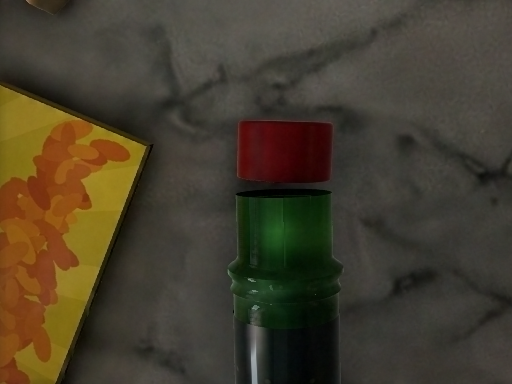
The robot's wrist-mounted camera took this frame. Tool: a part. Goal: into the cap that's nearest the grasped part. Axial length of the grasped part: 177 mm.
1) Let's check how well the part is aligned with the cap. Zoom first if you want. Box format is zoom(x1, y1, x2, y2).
zoom(150, 84, 450, 384)
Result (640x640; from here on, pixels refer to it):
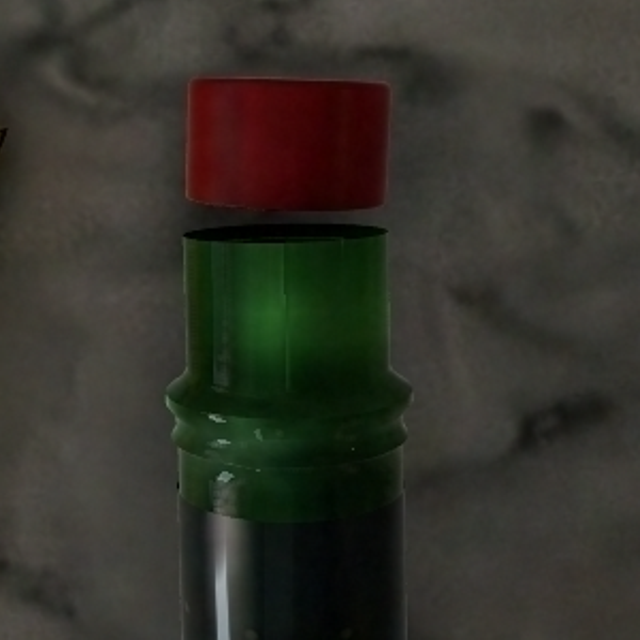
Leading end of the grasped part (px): (285, 232)
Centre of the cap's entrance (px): (285, 198)
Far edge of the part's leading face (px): (285, 223)
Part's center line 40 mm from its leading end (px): (292, 586)
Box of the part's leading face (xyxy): [183, 223, 388, 243]
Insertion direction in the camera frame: [0.03, -0.99, -0.14]
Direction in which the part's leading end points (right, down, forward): [-0.03, -1.00, -0.09]
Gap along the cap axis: 2.7 mm
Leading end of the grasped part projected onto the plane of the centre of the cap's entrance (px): (285, 207)
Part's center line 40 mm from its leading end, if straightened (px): (273, 578)
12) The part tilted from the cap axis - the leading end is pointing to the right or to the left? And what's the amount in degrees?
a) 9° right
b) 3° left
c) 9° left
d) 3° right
b
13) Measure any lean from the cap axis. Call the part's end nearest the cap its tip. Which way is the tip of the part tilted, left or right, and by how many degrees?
Left, 3 degrees
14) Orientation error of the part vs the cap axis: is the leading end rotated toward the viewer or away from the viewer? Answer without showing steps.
Away
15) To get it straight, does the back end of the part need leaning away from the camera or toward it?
Away from the camera
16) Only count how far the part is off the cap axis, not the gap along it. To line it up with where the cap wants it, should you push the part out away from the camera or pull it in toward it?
Push out
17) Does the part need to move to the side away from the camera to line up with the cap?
Yes
